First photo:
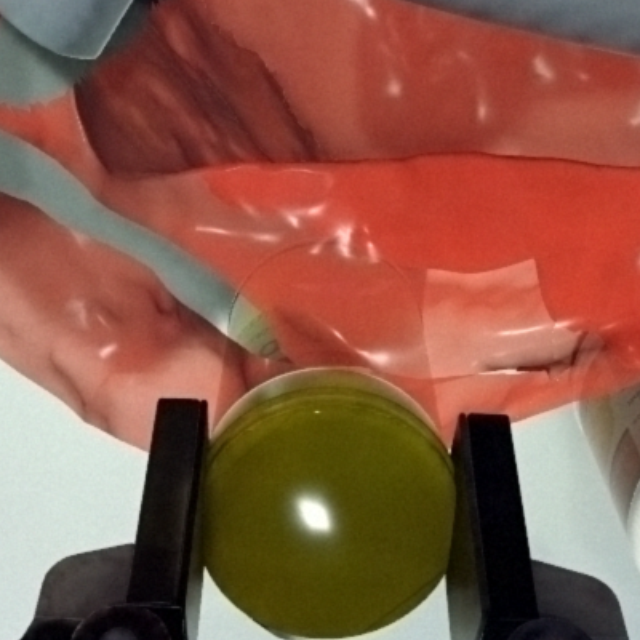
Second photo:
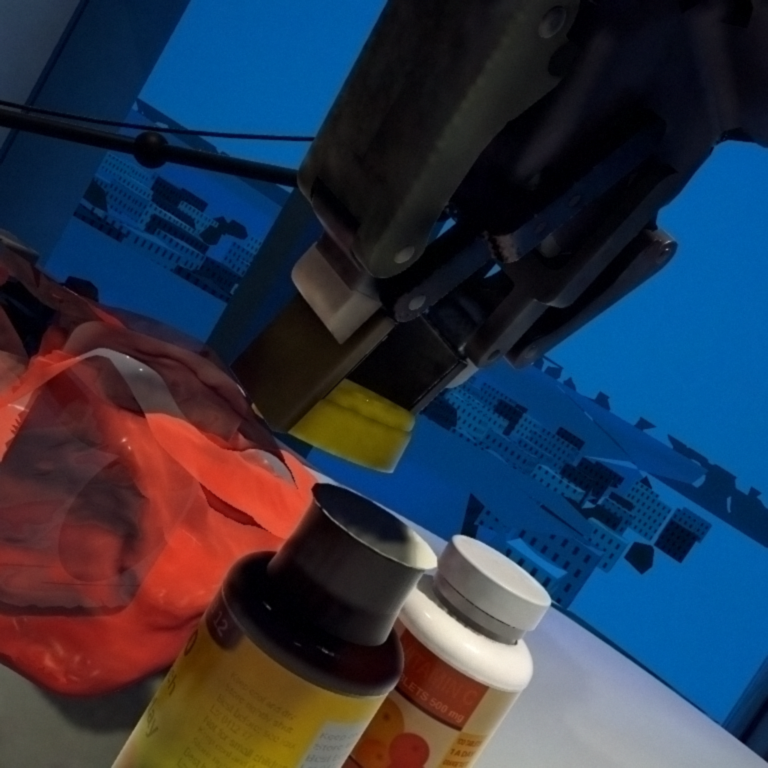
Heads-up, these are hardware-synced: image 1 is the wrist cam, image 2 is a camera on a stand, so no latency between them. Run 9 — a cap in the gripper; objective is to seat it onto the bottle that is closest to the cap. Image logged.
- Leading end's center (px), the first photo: (325, 486)
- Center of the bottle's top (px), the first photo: (328, 571)
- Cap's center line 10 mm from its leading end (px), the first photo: (327, 514)
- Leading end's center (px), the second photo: (322, 438)
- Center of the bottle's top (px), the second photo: (375, 523)
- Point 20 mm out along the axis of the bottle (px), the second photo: (417, 455)
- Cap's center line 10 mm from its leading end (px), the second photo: (339, 402)
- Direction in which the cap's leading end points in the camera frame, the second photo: [-0.42, 0.91, 0.03]
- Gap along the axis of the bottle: 9.4 mm
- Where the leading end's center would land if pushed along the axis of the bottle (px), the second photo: (304, 469)
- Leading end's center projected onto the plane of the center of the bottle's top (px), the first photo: (325, 455)

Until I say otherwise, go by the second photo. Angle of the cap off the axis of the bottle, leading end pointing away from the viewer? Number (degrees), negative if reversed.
-4

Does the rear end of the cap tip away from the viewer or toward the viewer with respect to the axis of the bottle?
Away

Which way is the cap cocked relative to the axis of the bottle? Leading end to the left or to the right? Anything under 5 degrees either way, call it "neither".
Right

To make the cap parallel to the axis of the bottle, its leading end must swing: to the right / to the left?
Left

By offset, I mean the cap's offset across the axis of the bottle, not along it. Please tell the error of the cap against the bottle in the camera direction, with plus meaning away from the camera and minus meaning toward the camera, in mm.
+9.0 mm

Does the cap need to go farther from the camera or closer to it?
Closer to the camera, by 9.0 mm.
